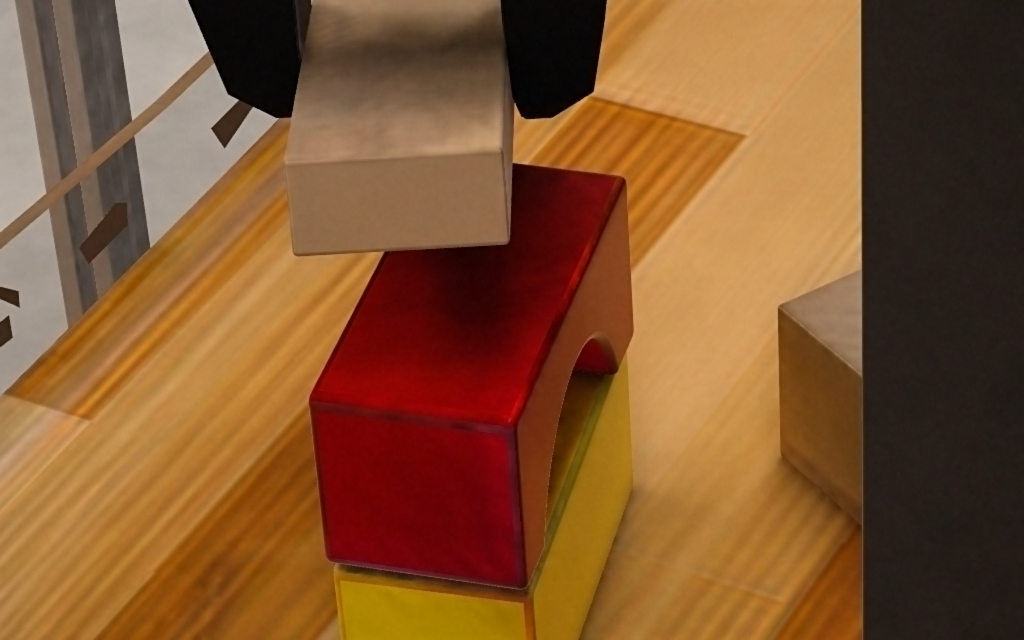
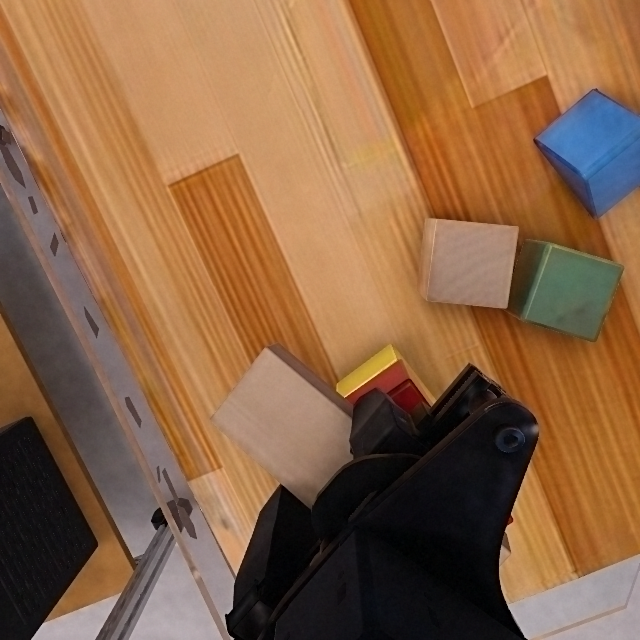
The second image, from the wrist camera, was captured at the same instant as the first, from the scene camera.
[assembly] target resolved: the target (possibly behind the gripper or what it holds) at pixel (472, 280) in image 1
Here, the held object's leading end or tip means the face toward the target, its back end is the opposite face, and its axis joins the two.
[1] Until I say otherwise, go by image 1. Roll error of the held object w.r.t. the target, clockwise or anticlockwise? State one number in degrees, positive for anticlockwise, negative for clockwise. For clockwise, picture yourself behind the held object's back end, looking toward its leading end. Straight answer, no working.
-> 16
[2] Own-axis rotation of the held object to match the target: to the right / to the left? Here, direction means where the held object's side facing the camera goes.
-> Left
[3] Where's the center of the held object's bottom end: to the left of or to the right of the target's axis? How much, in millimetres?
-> Left, 6 mm
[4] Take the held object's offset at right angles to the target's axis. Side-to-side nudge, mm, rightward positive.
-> 6 mm
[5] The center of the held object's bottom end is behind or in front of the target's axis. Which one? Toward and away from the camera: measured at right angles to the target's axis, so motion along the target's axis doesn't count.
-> Behind
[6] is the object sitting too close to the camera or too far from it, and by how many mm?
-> too far from the camera, 23 mm
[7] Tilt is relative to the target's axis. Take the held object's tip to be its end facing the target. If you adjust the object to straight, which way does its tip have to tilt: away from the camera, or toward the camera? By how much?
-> Away from the camera, 12 degrees
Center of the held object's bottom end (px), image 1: [413, 126]
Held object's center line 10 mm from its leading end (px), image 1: [408, 61]
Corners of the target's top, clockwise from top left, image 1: [434, 149], [629, 171], [514, 426], [302, 397]
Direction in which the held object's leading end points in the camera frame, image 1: [0.07, 0.91, 0.42]
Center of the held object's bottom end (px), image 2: [359, 469]
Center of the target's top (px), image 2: [426, 477]
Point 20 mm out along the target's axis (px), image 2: [435, 505]
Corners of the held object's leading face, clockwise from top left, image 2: [277, 341], [507, 533], [444, 602], [223, 410]
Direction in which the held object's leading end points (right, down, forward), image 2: [0.20, -0.05, 0.98]
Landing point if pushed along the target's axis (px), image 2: [358, 455]
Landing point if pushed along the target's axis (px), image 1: [419, 193]
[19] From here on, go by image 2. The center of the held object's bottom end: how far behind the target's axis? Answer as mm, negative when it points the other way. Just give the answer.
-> -12
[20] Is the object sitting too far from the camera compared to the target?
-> No
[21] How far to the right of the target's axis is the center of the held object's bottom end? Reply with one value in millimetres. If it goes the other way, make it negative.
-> -20
